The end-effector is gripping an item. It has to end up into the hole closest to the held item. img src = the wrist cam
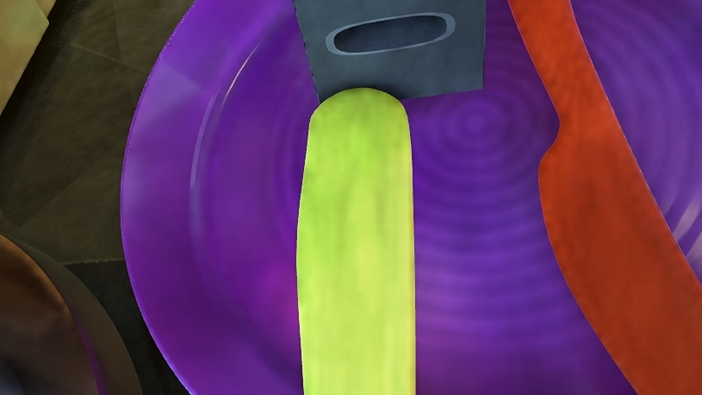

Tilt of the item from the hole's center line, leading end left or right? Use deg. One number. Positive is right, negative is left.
1

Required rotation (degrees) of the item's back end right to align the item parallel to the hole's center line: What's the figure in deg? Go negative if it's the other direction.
1

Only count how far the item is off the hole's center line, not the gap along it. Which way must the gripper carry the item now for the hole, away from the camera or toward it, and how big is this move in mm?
Toward the camera, 12 mm.

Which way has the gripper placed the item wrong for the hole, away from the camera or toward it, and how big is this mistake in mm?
Away from the camera, 12 mm.

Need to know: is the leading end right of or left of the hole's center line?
Left

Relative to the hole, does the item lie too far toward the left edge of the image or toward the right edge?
It lies too far toward the left edge.

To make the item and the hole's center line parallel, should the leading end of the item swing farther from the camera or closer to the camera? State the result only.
Farther

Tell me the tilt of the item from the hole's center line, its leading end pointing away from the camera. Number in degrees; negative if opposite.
-4
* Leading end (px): [355, 91]
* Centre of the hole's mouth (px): [390, 34]
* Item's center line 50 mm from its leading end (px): [360, 326]
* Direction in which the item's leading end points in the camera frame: [-0.03, -0.79, 0.61]
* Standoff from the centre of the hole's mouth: 1 mm
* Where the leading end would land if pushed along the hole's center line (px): [355, 88]
